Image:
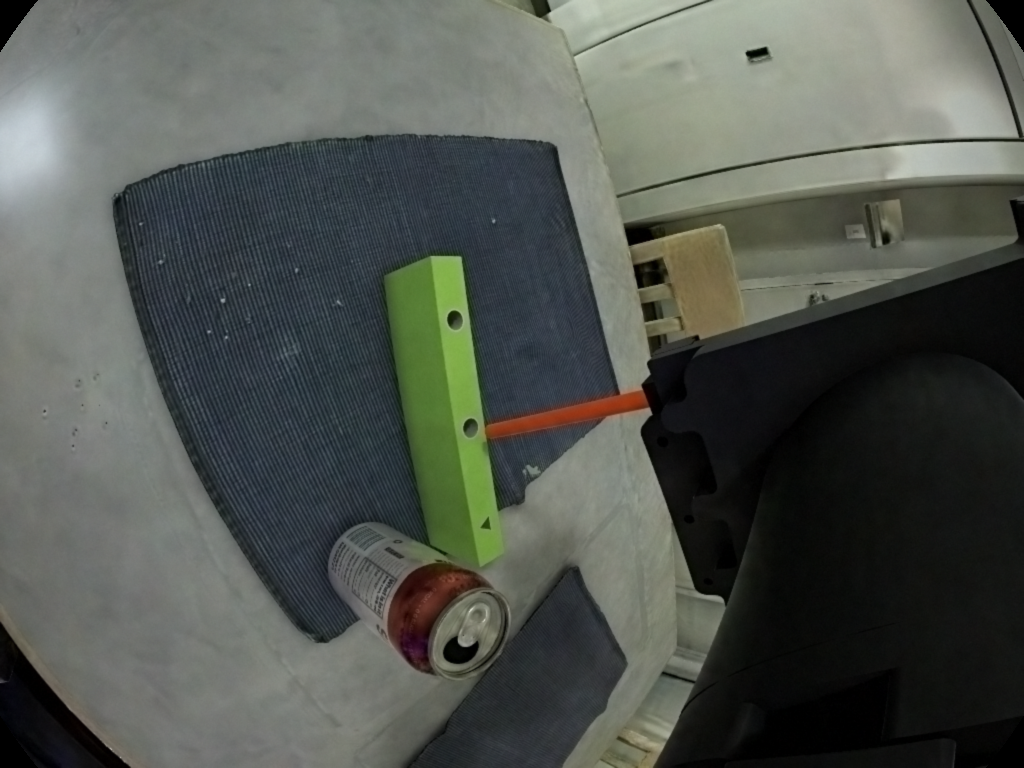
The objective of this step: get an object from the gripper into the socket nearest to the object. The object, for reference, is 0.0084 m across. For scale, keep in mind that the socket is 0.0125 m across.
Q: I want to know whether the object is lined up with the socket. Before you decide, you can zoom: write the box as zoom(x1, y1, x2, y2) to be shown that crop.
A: zoom(430, 380, 530, 480)
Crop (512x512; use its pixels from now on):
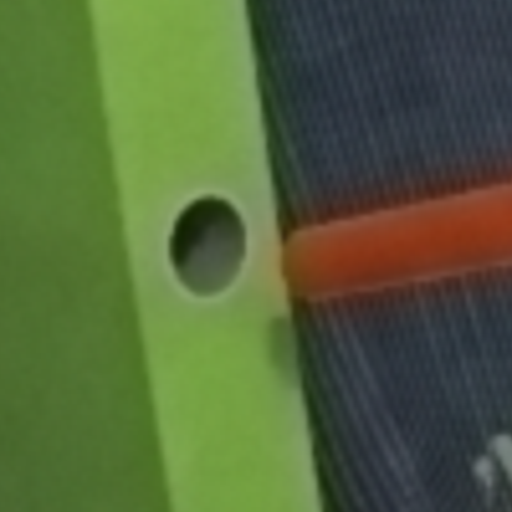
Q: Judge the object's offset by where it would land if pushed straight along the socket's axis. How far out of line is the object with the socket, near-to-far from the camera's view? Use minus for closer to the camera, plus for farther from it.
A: -1.6 mm
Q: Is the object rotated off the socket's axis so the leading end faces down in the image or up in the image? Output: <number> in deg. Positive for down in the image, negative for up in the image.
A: 11.5
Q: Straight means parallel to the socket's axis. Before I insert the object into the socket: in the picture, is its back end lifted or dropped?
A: Lifted
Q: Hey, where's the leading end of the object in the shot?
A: (306,265)
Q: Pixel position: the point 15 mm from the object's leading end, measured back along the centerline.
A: (390,248)
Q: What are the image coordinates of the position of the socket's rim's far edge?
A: (245,250)
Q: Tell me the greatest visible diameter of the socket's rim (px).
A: 100
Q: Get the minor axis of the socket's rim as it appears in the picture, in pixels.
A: 75
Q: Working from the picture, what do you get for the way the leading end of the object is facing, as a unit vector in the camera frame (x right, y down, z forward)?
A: [-0.68, 0.21, 0.71]
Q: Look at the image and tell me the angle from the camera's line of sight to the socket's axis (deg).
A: 40.6
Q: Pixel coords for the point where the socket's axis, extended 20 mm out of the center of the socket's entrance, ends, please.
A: (317,258)
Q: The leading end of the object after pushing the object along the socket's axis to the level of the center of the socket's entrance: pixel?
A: (198,252)
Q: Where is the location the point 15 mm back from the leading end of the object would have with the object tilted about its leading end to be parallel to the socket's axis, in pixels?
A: (396,275)
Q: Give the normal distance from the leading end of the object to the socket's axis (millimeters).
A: 1.9
